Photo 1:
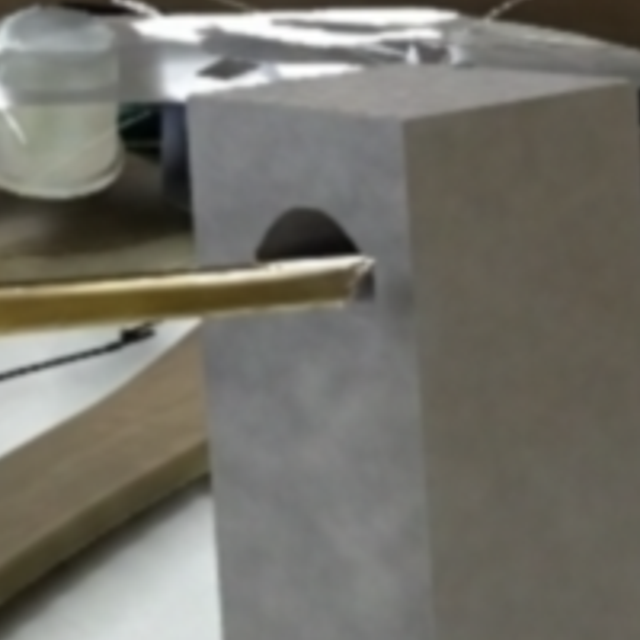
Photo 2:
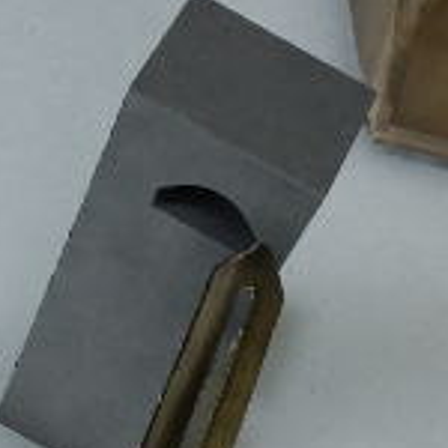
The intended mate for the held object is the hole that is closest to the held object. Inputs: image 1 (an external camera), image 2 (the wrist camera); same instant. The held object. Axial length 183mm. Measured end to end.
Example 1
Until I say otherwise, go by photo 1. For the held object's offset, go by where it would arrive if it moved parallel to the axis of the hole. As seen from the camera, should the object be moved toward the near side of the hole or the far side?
far

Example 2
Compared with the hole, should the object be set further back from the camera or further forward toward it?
Further back

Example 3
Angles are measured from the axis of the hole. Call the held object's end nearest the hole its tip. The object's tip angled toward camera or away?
away

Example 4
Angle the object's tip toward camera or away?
toward

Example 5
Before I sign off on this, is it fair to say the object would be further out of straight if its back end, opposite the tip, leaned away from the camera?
No

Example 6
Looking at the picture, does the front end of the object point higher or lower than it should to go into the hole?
lower

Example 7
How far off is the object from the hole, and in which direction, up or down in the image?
1.2 mm down

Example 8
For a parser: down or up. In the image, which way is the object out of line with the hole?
down
